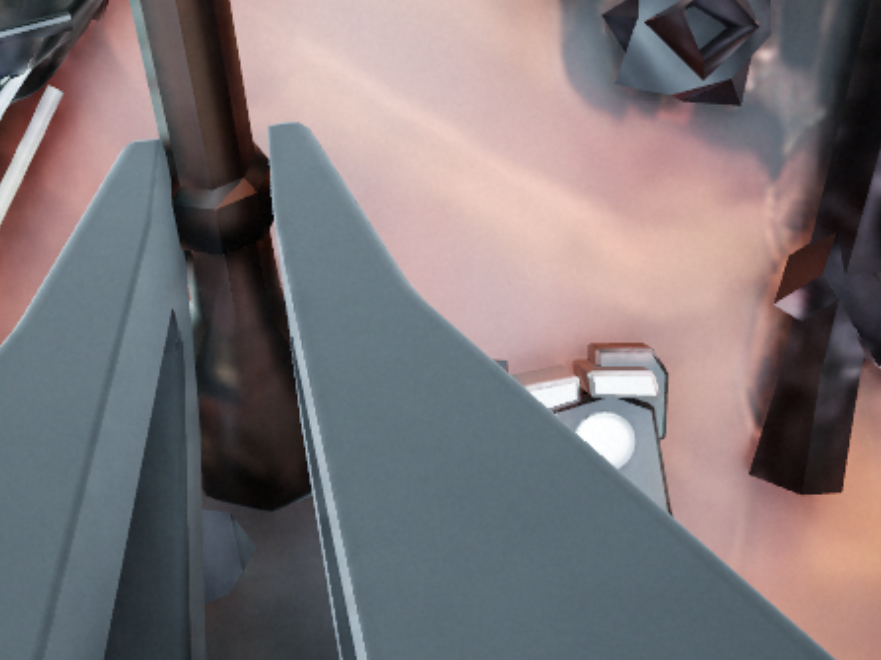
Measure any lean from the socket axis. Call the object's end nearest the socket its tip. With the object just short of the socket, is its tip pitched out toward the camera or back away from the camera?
Back away from the camera
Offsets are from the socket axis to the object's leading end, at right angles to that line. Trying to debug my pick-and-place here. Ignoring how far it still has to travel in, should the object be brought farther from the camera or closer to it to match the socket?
Closer
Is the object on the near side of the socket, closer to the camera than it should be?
No
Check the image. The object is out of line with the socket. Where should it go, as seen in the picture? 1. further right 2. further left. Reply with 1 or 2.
2
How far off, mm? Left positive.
-13 mm
